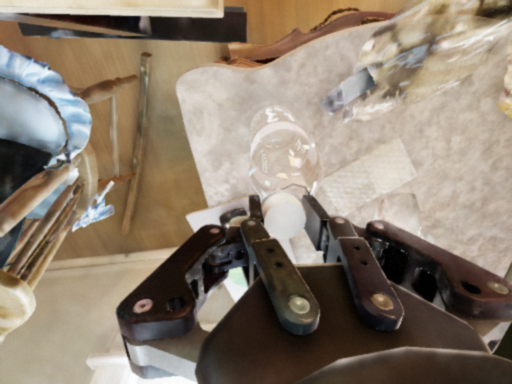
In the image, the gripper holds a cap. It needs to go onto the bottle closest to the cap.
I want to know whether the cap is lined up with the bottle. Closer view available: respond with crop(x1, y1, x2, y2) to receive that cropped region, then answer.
crop(220, 170, 320, 270)
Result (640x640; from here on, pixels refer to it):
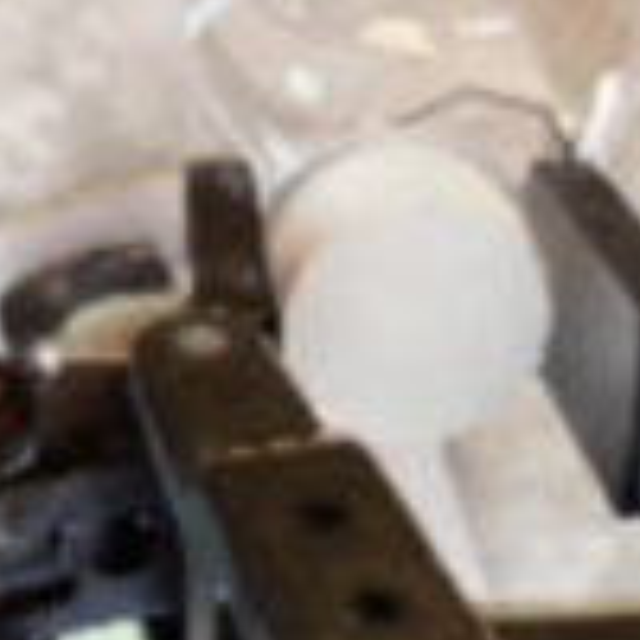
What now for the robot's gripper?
Swing the cap's back end 5° to the left and 6° away from the viewer, pivoting on its leading end. Shift the cap 10.7 mm to the right and 3.7 mm toward the viewer. Then slide it straight on.
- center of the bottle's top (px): [473, 184]
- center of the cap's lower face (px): [389, 258]
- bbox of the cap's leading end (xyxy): [250, 127, 528, 380]
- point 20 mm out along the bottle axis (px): [503, 287]
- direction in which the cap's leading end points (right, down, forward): [-0.07, -0.37, 0.93]
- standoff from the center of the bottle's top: 5.1 mm
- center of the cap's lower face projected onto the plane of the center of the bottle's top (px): [385, 232]
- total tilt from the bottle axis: 8°
